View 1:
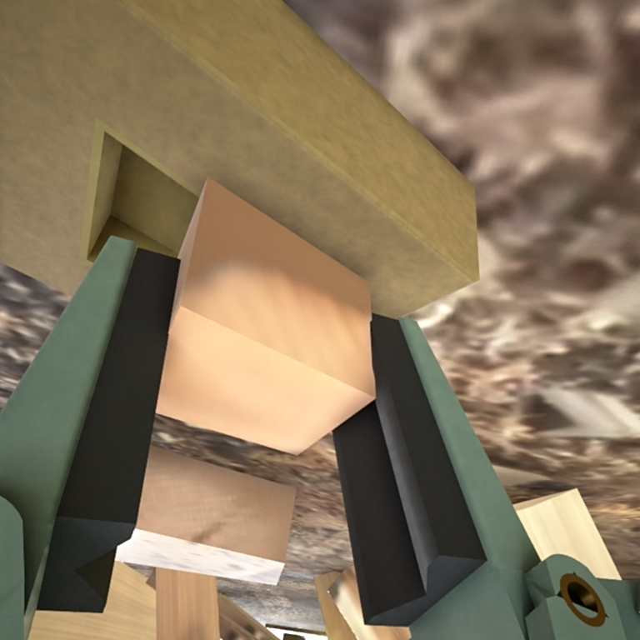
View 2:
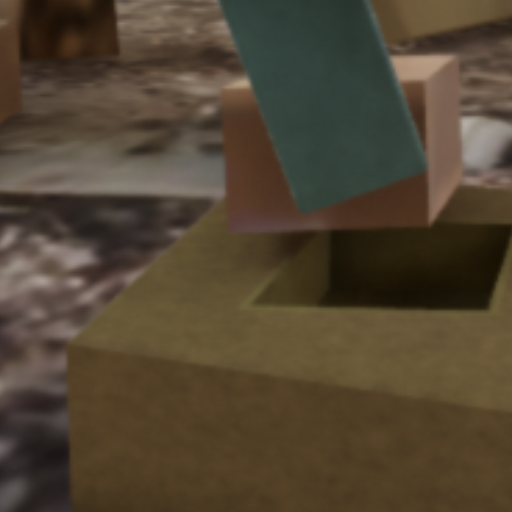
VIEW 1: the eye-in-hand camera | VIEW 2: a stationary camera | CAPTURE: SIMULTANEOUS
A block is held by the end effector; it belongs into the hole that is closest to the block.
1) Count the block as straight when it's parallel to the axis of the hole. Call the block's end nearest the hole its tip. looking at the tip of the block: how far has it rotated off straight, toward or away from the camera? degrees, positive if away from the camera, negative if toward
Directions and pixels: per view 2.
-6°
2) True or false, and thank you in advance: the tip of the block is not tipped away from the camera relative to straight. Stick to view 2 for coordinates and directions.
True
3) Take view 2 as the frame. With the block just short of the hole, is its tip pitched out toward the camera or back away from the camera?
Out toward the camera
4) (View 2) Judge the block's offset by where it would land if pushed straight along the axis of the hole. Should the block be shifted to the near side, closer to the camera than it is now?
Yes
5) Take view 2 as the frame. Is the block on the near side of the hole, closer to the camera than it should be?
No
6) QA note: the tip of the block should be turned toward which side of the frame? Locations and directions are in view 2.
Left
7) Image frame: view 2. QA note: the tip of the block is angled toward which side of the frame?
Right
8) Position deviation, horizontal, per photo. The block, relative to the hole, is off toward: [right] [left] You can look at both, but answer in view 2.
Left
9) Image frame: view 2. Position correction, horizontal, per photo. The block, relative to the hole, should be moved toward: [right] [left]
Right
